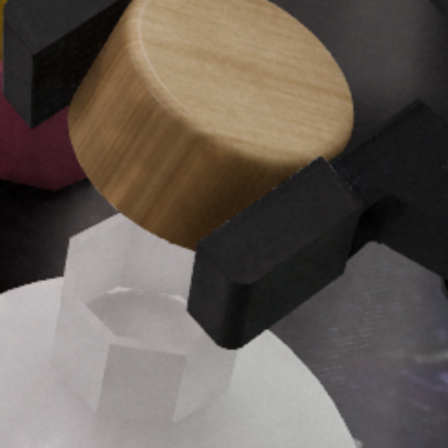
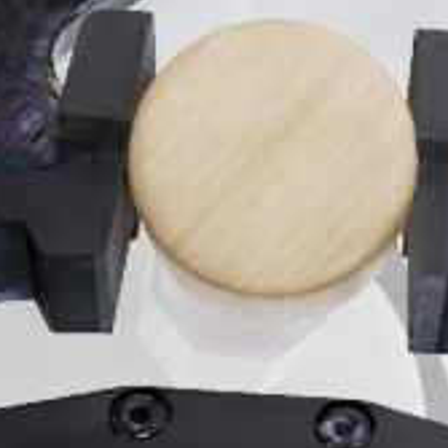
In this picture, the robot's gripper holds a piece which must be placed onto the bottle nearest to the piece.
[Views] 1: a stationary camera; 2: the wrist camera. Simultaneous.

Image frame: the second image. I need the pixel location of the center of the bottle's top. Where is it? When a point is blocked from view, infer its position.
x=243, y=271
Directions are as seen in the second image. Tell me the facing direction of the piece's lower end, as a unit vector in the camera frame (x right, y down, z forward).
[-0.03, 0.36, 0.93]
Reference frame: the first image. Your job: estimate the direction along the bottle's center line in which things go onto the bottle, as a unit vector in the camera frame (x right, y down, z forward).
[-0.17, 0.71, 0.68]
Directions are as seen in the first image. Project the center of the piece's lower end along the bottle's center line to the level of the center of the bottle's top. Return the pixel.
x=157, y=278
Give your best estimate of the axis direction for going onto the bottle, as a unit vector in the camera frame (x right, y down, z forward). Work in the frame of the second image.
[-0.21, 0.56, 0.80]
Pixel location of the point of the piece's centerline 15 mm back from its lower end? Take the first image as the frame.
x=238, y=74
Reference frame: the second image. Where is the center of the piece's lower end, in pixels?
x=274, y=192
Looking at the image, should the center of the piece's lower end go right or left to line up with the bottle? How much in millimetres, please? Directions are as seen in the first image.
0 mm
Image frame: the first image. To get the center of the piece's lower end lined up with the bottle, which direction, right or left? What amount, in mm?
0 mm
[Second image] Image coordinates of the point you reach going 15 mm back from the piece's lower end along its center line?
x=273, y=153
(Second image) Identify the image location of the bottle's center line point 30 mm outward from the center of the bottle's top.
x=289, y=151
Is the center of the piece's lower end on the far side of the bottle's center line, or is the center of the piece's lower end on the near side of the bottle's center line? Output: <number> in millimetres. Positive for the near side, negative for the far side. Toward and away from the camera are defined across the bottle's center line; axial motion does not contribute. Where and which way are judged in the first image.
0
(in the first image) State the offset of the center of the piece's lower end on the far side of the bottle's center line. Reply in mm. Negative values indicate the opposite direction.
0
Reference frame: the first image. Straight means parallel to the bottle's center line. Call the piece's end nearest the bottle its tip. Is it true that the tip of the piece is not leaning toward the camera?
No
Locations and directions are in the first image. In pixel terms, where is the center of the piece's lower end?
x=181, y=160
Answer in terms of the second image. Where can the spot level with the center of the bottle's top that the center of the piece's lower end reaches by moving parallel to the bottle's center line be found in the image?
x=243, y=273
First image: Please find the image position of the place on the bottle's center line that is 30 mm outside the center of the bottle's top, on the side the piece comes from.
x=191, y=109
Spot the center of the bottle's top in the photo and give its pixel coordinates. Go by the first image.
x=156, y=280
